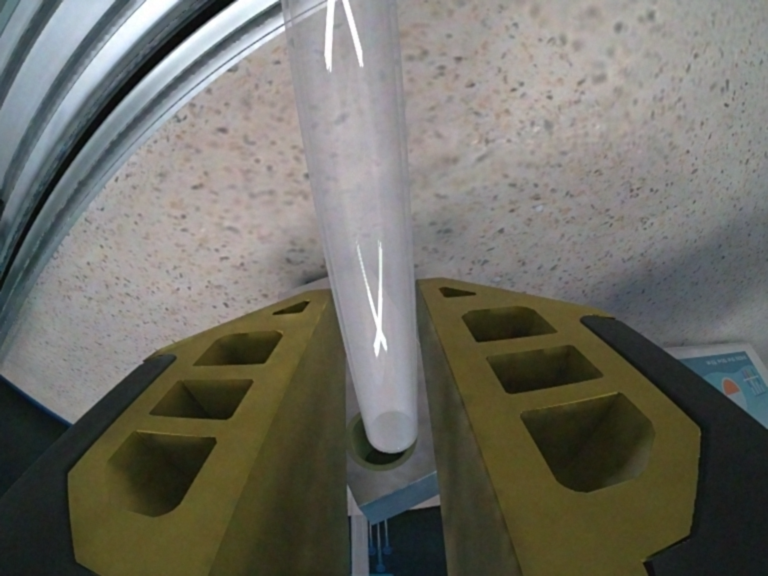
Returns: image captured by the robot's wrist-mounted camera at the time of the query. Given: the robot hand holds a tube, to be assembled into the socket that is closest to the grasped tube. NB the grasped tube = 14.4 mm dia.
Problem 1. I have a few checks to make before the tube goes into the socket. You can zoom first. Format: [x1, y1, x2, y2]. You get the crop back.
[290, 290, 510, 510]
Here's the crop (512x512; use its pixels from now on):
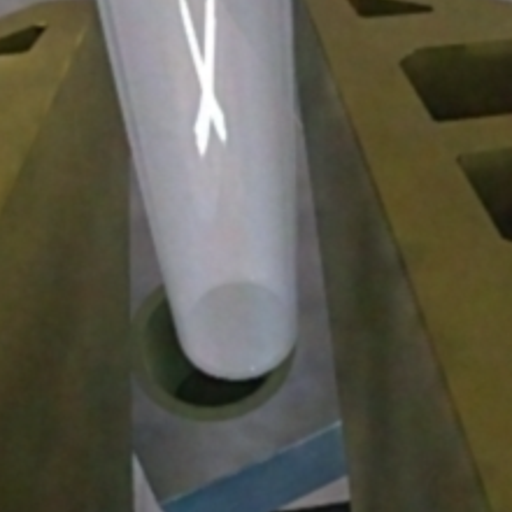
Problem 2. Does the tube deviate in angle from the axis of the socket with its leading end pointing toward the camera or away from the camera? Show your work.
Leading end at [238, 326]
30 mm back along its center line: [216, 169]
If it were straight, that would be at [226, 203]
The difference has a component of 36.6 px away from the camera
At about 9.31 px/mm, that's 36.6 / 9.31 = 3.9 mm
Its rear end leans asin(3.9 / 30) = 7° that way, so its leading end points toward the camera
Answer: toward
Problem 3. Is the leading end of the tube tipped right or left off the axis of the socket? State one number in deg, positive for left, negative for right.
-1
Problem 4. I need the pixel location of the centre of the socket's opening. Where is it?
[210, 342]
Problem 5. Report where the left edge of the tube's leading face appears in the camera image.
[178, 334]
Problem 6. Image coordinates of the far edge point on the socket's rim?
[203, 281]
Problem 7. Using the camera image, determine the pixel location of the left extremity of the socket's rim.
[142, 350]
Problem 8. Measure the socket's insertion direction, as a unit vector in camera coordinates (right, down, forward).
[0.05, 0.71, 0.71]
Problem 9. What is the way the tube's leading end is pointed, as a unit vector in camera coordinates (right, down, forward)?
[0.08, 0.79, 0.61]
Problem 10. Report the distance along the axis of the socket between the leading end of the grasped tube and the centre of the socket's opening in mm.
5.0 mm
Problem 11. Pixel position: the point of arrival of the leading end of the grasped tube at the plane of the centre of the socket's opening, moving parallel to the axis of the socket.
[239, 341]
